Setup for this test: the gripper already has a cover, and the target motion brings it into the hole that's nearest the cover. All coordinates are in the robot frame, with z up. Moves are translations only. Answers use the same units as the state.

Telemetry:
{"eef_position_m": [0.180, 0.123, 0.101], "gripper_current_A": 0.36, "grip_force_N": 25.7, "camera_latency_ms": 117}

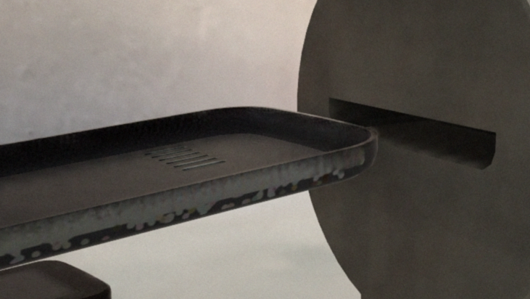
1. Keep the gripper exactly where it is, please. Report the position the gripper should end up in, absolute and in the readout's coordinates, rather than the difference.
[0.180, 0.123, 0.101]
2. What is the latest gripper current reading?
0.36 A
